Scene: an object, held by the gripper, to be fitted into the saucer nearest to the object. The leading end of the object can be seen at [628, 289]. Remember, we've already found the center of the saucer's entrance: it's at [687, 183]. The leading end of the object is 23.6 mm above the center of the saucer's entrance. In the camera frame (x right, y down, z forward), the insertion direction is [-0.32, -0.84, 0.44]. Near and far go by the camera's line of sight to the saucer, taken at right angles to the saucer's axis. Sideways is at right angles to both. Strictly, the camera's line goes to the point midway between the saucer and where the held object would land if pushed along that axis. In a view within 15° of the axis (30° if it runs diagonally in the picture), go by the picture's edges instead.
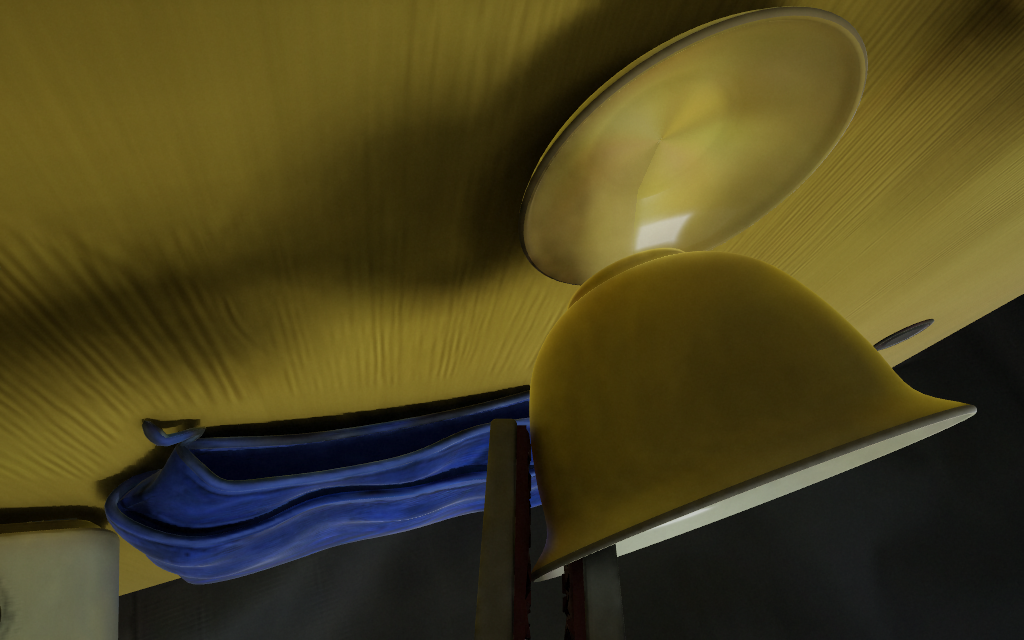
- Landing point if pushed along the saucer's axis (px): [592, 218]
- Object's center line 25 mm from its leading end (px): [672, 376]

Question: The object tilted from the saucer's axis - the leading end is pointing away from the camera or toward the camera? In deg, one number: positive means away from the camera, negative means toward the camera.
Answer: 0.7

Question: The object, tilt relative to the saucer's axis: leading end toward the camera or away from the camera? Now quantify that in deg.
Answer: 0.7 deg away

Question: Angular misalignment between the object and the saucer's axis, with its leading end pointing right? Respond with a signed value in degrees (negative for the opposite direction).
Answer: 0.1
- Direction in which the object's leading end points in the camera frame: [-0.31, -0.84, 0.45]
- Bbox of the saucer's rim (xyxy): [528, 21, 859, 282]
